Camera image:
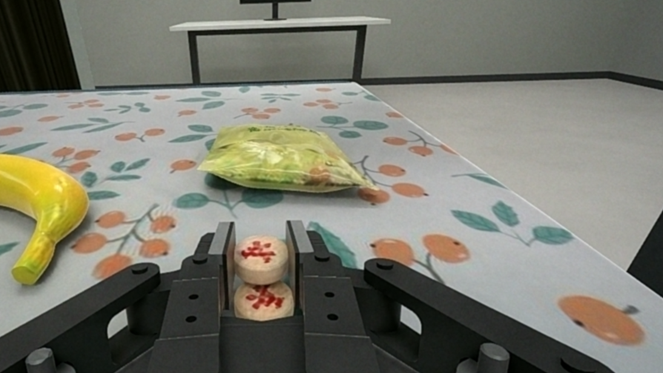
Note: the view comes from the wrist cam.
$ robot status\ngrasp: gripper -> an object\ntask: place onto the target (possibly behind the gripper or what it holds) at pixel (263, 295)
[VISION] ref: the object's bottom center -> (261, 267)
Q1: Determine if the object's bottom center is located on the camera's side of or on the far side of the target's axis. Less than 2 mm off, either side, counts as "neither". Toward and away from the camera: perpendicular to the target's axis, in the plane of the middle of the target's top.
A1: Far side
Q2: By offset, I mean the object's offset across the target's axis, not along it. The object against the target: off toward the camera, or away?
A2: away
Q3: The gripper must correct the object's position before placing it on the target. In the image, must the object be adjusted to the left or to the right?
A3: To the right
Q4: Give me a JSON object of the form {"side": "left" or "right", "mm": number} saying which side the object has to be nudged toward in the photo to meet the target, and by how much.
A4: {"side": "right", "mm": 0.8}
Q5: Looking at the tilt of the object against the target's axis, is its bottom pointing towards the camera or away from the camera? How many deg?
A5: Towards, 1°
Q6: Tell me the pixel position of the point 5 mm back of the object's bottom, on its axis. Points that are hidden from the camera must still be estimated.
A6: (261, 258)
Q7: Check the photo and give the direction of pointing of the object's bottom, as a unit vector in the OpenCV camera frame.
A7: [0.04, 0.89, 0.46]
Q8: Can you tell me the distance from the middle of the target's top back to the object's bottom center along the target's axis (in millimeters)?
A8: 2.6 mm
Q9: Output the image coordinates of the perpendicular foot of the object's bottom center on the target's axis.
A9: (263, 290)
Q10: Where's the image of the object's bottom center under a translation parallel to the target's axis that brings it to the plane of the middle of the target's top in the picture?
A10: (261, 271)
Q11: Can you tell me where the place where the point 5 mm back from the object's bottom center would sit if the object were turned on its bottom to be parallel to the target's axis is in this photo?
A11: (261, 258)
